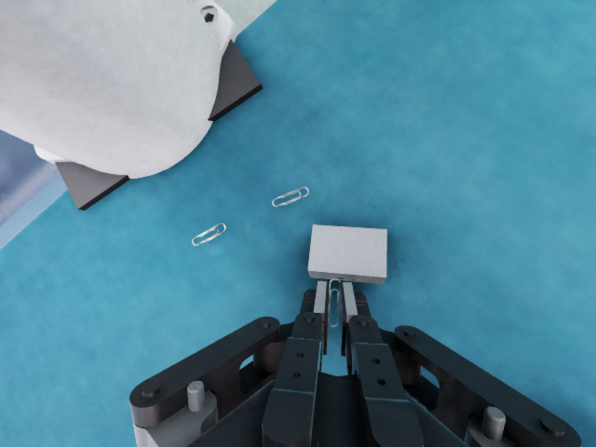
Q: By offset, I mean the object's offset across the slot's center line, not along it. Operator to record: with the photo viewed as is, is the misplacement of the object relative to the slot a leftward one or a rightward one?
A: Leftward

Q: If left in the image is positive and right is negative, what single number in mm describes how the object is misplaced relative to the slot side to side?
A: +6 mm
